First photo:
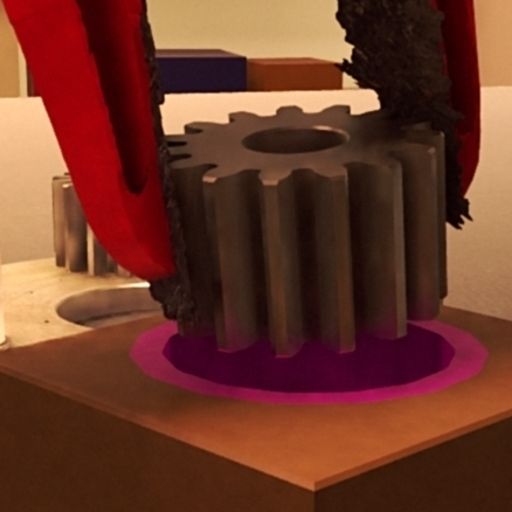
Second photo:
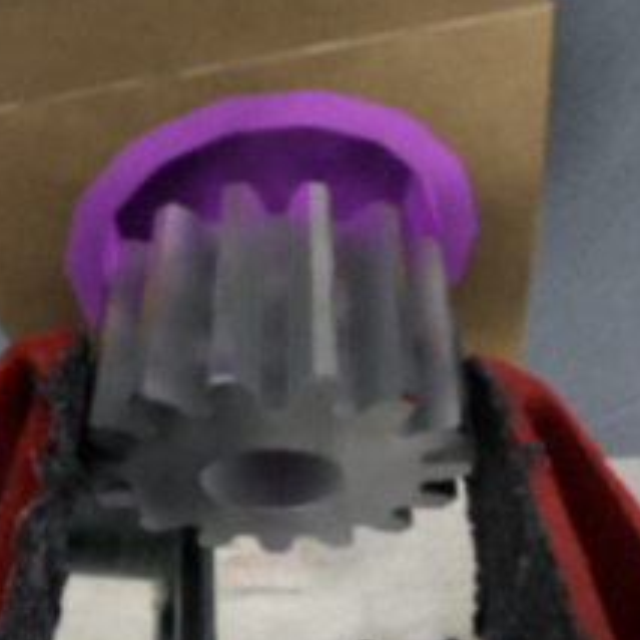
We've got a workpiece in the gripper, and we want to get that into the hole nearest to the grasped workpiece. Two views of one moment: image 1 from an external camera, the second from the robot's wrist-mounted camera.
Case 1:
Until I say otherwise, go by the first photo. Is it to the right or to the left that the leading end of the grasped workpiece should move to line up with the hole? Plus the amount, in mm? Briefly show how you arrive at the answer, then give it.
Leading end at (305, 300), hole at (309, 347)
Gap along the axis ≈ 7.3 mm
Pushed straight in, it lands at (305, 347)
Its miss has a component of 4.2 px to the left
Scale that way ≈ 6.61 px/mm
Offset = 4.2 / 6.61 = 0.6 mm
So: 0.6 mm right

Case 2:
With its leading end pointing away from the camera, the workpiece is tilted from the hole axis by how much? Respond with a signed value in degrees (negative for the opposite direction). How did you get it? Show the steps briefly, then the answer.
If it were straight, the workpiece would be seen about 76° from end-on
It's seen about 69° from end-on
Its rear end leans 76 - 69 = 7° nearer to the camera, so its leading end points further from the camera
So: 7

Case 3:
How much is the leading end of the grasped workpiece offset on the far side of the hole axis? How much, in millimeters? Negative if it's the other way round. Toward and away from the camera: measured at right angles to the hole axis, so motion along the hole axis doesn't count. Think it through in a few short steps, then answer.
The first photo: leading end at (305, 300), hole at (309, 347)
The second photo: leading end at (278, 300), hole at (274, 261)
Let g be the gap along the axis, d the offset away from the first photo's camera, and s the offset to the right in the first photo
s ≈ -0.6 mm
In the first photo it looks 7.0 mm out along the axis: 0.96 g + 0.28 d = 7.0
In the second photo it looks -0.3 mm across the axis (right is positive): 0.71 d + 0.71 s = -0.3
Solving: g = 7.2 mm, d = 0.2 mm
So: 0.2

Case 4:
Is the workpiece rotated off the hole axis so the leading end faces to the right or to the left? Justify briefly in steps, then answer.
Leading end at (305, 300)
20 mm back along its center line: (297, 172)
If it were straight, that would be at (306, 168)
The difference has a component of 9.2 px to the left
At about 6.88 px/mm, that's 9.2 / 6.88 = 1.3 mm
Its rear end leans asin(1.3 / 20) = 4° that way, so its leading end points to the right
So: Right
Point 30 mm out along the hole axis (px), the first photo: (311, 149)
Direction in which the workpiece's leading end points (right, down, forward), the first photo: [0.05, 0.93, 0.37]
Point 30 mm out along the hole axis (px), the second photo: (307, 459)
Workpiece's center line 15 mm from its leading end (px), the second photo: (276, 404)
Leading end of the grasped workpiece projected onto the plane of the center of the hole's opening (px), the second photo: (271, 259)
